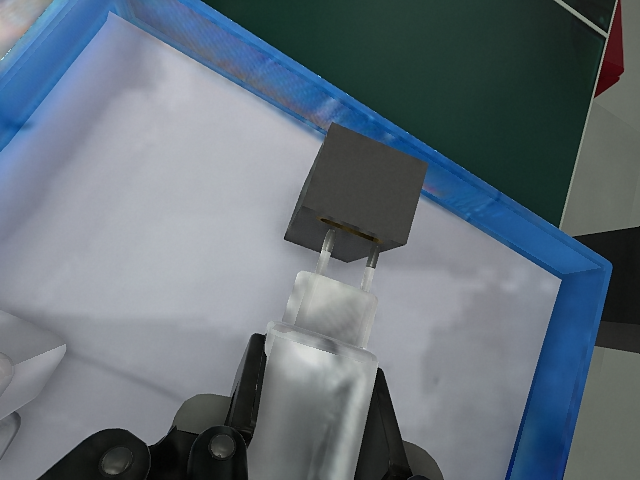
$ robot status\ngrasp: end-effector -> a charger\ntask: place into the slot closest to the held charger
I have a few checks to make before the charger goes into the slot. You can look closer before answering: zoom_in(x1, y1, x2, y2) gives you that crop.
zoom_in(190, 130, 540, 480)
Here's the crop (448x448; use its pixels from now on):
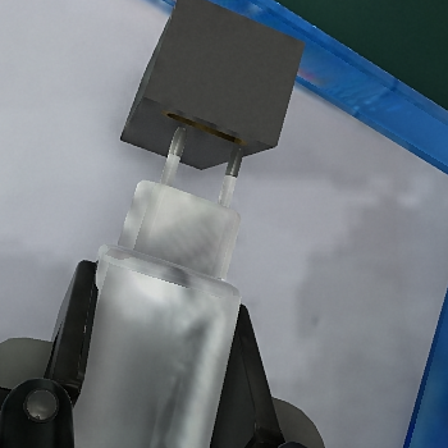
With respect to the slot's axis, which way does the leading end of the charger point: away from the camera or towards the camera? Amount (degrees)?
Away, 1 degree
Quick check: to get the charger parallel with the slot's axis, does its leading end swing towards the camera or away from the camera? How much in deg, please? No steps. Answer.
Towards, 1 degree
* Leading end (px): (211, 137)
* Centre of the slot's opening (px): (204, 128)
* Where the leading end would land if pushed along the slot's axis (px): (211, 136)
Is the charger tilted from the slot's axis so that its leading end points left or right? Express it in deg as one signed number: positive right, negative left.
-1
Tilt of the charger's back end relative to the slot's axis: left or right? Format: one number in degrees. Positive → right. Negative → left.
1
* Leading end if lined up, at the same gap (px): (204, 130)
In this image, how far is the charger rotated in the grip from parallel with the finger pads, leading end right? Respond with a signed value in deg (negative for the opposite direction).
0
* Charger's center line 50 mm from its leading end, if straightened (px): (158, 303)
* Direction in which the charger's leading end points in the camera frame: [0.30, -0.93, 0.23]
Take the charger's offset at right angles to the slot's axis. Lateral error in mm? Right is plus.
2.6 mm
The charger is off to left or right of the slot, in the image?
Right
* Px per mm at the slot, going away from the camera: 0.9
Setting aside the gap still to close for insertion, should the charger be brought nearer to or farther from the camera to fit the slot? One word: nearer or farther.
nearer
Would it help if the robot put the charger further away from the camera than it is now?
No
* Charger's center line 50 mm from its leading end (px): (161, 305)
